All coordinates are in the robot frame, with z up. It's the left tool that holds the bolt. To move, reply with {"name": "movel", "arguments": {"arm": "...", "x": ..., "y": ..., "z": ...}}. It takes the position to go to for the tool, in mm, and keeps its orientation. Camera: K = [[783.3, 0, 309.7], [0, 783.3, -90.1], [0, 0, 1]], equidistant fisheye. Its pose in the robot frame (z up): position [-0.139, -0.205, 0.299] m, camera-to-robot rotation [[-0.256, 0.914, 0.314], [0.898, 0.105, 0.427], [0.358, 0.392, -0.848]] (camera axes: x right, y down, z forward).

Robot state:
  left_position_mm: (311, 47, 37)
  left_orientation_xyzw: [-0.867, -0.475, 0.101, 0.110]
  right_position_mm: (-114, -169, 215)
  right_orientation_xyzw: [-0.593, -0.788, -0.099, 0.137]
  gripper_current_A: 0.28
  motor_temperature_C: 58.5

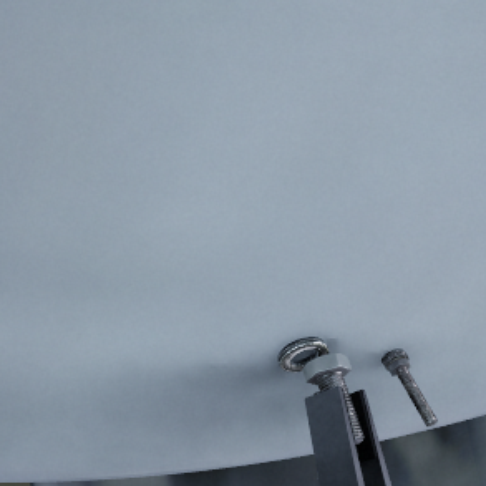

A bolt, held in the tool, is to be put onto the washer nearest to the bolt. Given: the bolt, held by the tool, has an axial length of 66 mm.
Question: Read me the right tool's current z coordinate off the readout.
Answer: 215
